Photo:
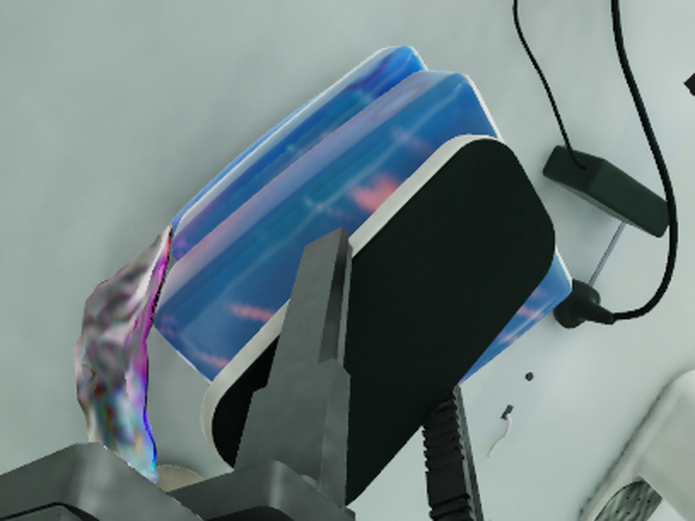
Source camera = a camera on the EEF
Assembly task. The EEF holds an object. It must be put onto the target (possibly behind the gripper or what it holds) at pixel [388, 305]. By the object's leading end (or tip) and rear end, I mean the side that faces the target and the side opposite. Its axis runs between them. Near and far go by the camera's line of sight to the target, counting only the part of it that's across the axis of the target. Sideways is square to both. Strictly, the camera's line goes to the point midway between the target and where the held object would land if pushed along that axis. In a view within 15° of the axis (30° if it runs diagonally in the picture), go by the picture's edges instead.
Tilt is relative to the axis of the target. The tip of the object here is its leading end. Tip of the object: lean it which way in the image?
Right

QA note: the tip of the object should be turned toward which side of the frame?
Right

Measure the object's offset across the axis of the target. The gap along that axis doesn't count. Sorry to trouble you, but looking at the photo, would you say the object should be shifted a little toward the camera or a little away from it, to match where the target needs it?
away

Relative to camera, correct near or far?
Far

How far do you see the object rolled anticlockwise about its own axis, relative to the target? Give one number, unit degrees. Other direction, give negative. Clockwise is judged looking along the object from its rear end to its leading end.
0

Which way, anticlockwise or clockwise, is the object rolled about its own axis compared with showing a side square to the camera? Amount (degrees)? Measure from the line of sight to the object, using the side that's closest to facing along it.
clockwise, 16°

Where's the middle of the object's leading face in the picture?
(386, 318)

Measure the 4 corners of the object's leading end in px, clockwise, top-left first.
(470, 114), (543, 240), (309, 510), (175, 417)

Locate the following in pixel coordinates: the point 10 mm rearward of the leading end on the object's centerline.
(403, 328)

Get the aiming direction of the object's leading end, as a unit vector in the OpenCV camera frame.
[-0.59, -0.16, 0.79]

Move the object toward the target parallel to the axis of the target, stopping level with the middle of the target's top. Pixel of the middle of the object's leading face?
(372, 293)
